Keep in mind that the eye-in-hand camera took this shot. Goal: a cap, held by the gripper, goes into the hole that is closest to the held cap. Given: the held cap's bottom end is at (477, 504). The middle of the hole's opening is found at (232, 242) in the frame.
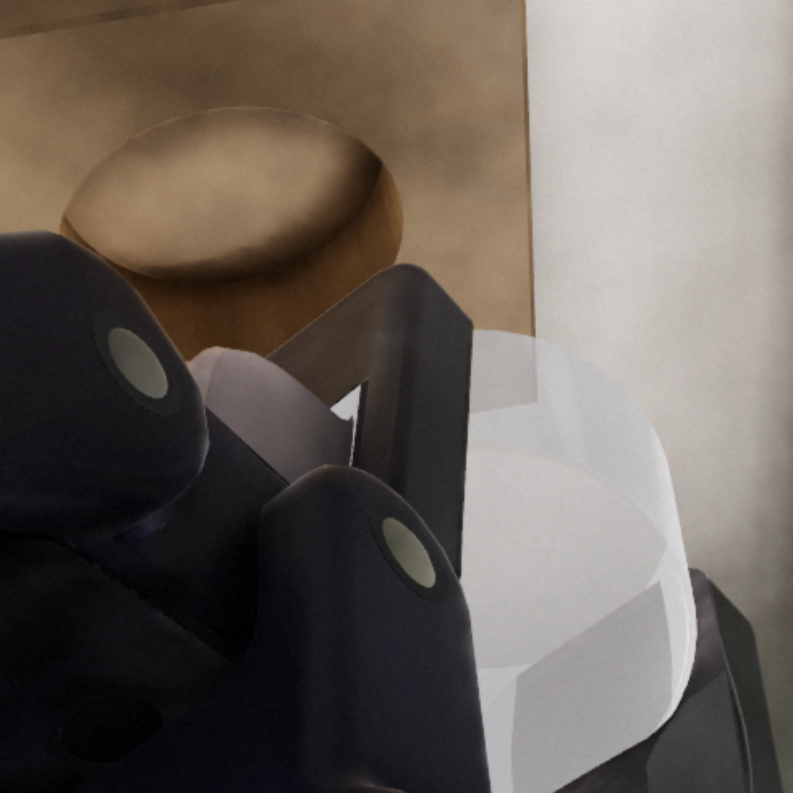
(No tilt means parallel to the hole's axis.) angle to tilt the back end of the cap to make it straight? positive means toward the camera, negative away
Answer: -22.7°
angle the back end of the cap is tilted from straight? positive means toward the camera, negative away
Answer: +22.7°
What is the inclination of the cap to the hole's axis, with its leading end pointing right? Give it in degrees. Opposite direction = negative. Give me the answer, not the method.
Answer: +8.9
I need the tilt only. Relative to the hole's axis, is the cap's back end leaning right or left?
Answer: left
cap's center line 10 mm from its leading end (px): (477, 575)
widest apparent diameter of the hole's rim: 348 px
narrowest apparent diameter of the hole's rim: 252 px
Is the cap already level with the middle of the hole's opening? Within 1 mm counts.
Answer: no
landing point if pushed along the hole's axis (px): (404, 222)
